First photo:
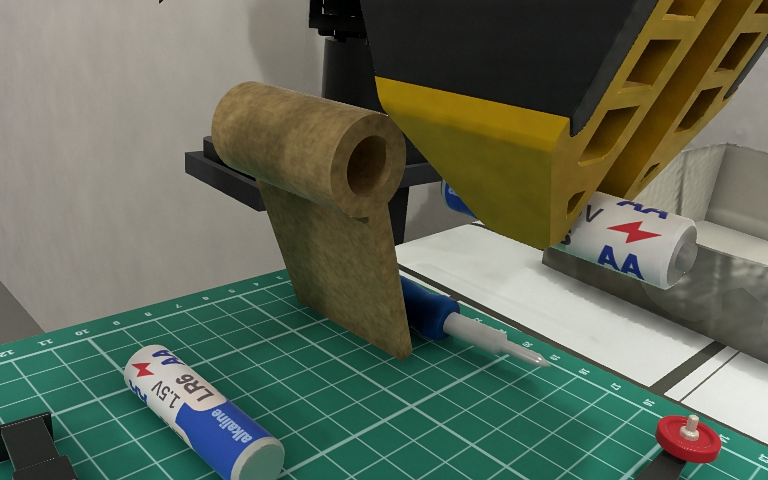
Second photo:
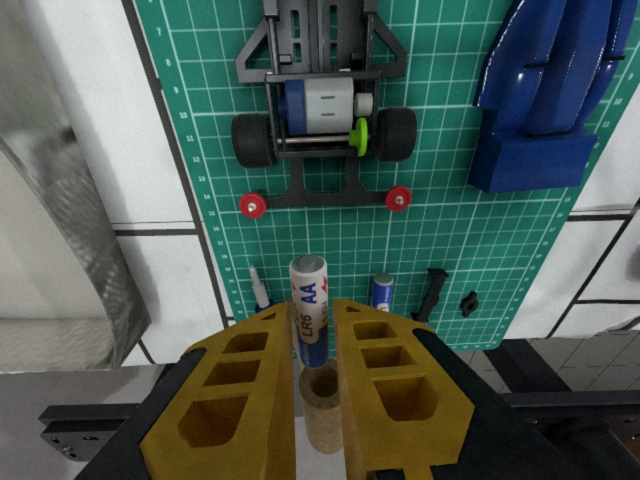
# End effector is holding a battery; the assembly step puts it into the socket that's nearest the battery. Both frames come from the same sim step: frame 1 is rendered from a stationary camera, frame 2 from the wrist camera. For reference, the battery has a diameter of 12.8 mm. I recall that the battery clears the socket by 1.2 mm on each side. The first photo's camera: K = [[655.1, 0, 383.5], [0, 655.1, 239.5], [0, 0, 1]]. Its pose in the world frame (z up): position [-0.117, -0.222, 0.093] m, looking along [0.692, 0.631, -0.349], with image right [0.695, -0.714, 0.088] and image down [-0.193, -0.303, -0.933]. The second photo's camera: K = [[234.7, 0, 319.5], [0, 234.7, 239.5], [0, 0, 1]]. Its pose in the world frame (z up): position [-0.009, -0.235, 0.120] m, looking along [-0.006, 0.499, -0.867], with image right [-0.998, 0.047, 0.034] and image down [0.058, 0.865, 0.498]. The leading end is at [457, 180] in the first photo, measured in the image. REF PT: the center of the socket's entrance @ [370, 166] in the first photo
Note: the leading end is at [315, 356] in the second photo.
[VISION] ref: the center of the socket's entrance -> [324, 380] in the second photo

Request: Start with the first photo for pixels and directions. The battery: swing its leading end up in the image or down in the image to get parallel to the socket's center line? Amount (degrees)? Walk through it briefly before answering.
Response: Leading end at [457, 180]
50 mm back along its center line: [686, 257]
If it were straight, that would be at [688, 252]
The difference has a component of 5.5 px down in the image
At about 5.94 px/mm, that's 5.5 / 5.94 = 0.9 mm
Its tail end leans asin(0.9 / 50) = 1° that way, so its leading end points up in the image
Answer: Down, 1°
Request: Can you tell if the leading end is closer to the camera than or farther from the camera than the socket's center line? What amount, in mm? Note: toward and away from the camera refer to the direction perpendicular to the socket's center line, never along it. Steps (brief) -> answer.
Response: The first photo: leading end at [457, 180], socket at [370, 166]
The second photo: leading end at [315, 356], socket at [324, 380]
Let g be the gap along the axis, d the offset away from the first photo's camera, and s the offset downward in the first photo
s ≈ -3.2 mm
In the first photo it looks 18.9 mm out along the axis: 0.74 g + 0.68 d + 0.01 s = 18.9
In the second photo it looks -3.5 mm across the axis (right is positive): -0.94 d + 0.33 s = -3.5
Solving: g = 23.2 mm, d = 2.6 mm
Answer: Farther, 2.6 mm
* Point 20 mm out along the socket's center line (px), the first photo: [434, 188]
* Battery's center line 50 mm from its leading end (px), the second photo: [307, 261]
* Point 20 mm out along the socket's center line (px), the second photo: [323, 355]
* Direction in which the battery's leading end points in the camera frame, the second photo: [0.04, 0.87, 0.48]
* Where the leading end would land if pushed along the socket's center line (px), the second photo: [317, 385]
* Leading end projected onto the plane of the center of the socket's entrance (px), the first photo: [381, 156]
